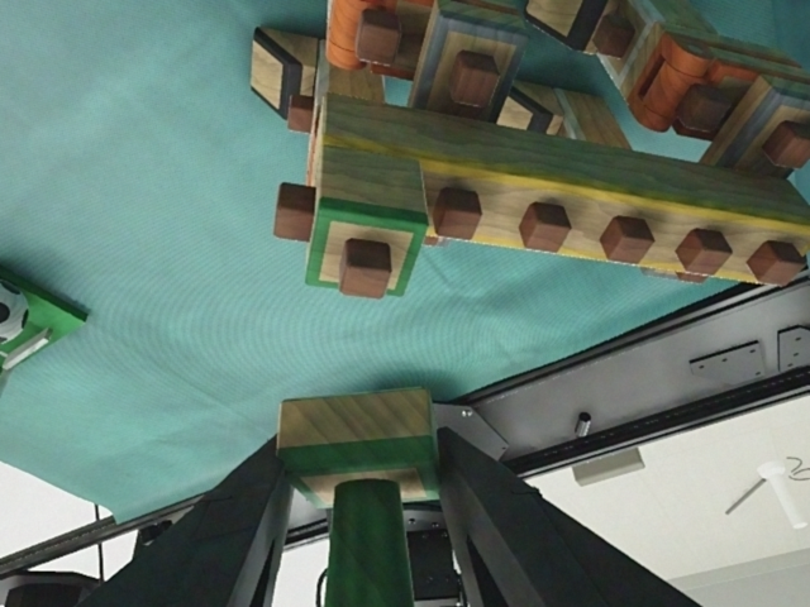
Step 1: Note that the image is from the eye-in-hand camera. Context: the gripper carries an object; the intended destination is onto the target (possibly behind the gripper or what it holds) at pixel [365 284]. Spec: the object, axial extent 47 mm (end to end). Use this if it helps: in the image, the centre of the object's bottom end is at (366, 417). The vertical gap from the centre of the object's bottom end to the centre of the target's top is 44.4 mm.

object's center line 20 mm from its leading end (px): (367, 507)
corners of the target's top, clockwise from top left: (346, 265), (392, 271), (382, 302), (339, 297)
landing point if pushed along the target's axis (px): (362, 279)
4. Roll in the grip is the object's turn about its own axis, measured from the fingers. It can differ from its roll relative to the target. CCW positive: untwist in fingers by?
-13°
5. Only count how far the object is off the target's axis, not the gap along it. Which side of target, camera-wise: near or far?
Near.
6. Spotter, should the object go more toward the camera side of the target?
No
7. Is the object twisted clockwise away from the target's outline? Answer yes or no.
No
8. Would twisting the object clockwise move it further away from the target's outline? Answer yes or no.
No
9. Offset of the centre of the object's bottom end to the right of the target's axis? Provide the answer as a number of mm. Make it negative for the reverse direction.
-1
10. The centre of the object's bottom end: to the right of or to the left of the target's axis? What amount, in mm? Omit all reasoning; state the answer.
left, 1 mm
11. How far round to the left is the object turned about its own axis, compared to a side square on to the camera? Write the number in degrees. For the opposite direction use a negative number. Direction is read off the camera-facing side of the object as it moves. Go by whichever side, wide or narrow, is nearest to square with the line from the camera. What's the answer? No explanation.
10
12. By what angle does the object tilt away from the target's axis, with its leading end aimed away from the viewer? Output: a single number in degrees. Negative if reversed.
-11
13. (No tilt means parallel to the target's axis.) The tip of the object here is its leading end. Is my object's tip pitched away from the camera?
No.
